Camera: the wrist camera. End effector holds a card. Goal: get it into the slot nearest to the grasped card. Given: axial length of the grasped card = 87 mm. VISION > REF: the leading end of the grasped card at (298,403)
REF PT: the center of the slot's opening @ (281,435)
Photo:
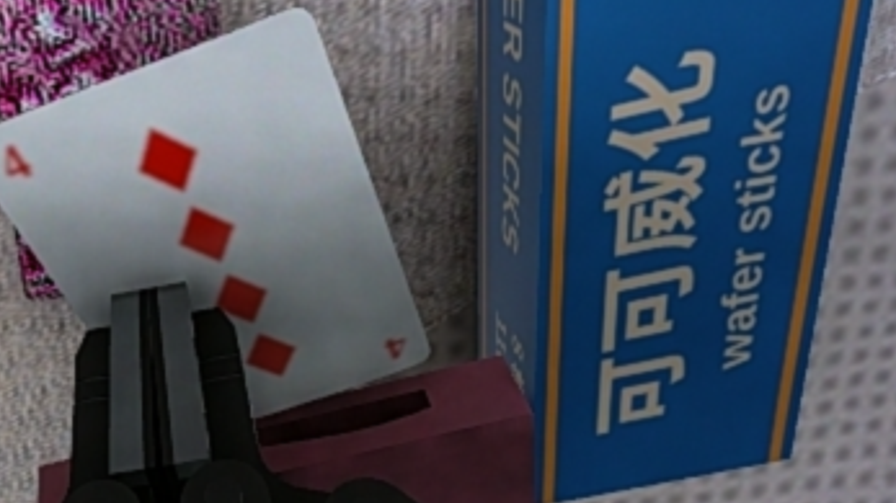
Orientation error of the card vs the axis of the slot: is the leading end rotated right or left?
right
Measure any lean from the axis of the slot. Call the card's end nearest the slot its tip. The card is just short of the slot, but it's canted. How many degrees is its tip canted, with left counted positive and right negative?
-8°
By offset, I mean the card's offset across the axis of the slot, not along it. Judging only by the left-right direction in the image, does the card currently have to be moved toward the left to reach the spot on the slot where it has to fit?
Yes
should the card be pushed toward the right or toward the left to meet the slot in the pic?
toward the left
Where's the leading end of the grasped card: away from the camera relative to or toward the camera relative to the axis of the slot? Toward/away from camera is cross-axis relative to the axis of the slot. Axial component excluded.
away
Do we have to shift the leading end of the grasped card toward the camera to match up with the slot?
yes
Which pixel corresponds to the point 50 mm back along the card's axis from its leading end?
(212,240)
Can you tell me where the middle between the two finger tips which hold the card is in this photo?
(161,349)
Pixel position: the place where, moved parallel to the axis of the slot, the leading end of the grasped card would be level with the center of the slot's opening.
(302,418)
